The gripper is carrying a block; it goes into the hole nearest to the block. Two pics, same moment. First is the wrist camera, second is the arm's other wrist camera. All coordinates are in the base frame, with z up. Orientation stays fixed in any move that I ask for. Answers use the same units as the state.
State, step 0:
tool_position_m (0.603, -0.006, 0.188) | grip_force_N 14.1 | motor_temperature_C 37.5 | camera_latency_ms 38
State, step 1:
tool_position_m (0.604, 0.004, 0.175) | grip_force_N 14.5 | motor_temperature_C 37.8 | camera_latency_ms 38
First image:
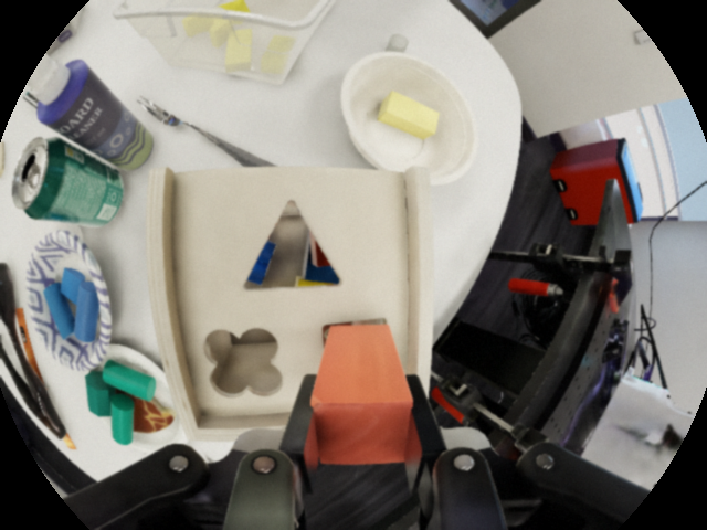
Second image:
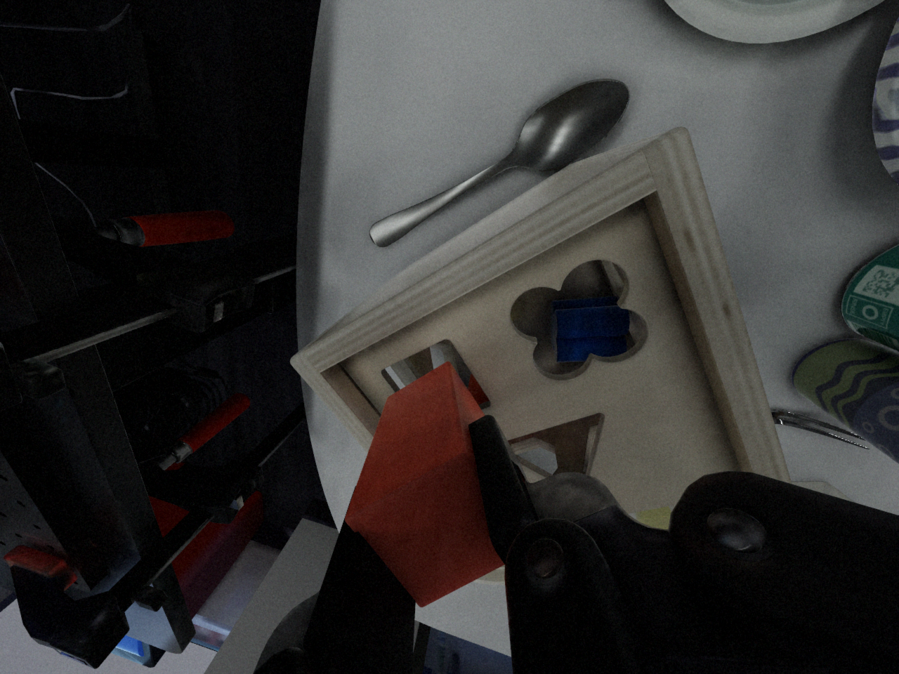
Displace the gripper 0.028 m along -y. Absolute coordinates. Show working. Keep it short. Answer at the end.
Now at (0.604, 0.004, 0.175)
Move by (0.000, -0.028, 0.000)
x: 0.604 + 0.000 = 0.604
y: 0.004 - 0.028 = -0.024
z: 0.175 + 0.000 = 0.175
Answer: (0.604, -0.024, 0.175)
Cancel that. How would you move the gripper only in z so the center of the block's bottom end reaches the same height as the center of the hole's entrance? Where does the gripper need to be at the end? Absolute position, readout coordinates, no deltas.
(0.604, 0.004, 0.167)
